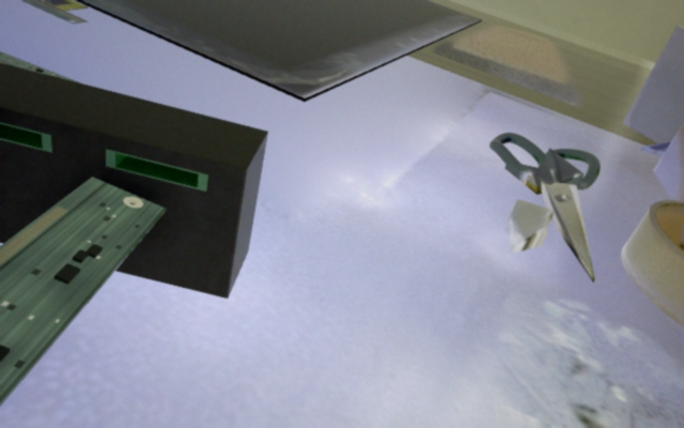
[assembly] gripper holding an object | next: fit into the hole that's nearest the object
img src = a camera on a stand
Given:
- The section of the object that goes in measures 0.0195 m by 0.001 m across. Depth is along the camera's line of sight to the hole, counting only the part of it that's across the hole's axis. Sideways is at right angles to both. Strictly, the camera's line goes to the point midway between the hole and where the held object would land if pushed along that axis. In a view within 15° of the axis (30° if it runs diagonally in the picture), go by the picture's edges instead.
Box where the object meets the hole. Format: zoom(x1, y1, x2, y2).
zoom(0, 58, 370, 428)
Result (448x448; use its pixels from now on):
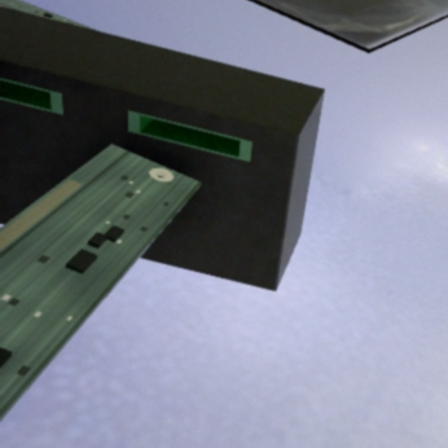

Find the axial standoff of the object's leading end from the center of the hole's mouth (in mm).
13.2 mm

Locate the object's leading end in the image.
(156, 165)

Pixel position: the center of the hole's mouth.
(189, 136)

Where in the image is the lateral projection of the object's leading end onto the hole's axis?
(164, 165)

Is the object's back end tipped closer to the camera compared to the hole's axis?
yes

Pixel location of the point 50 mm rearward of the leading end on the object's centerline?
(6, 305)

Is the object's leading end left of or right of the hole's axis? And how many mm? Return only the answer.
left, 1.2 mm

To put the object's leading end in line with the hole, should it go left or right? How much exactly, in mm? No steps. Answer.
right, 1.2 mm

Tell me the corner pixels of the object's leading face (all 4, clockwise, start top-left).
(112, 143), (201, 182), (200, 186), (110, 148)

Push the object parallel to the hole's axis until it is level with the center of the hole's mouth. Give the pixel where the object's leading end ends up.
(182, 136)

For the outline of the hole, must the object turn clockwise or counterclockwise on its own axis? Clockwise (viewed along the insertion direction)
counterclockwise

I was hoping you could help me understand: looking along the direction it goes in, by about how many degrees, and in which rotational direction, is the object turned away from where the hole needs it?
11° clockwise
